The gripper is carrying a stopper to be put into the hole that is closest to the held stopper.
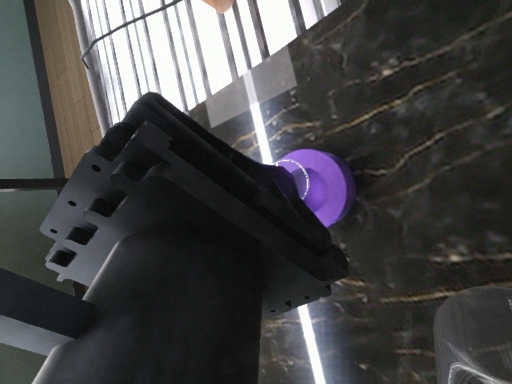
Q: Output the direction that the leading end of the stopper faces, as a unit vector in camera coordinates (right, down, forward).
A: [0.51, -0.19, 0.84]
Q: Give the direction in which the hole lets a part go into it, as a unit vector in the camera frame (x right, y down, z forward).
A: [0.54, -0.06, 0.84]
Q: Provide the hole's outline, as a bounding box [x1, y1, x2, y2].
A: [282, 167, 327, 214]
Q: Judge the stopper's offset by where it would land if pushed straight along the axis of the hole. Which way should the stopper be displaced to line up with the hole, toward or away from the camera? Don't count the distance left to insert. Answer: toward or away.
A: toward
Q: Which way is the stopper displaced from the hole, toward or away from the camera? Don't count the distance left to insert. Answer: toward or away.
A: away
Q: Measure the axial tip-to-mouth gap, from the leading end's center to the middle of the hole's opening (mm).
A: 16.6 mm
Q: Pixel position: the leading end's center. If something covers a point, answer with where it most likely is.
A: (286, 182)
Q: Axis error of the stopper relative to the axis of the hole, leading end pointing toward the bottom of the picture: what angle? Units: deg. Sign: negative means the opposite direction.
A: -7.6
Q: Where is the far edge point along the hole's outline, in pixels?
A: (282, 193)
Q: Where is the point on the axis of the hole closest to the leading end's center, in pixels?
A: (295, 192)
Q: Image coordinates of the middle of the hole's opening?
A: (303, 191)
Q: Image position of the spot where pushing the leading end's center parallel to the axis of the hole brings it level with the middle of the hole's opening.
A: (295, 181)
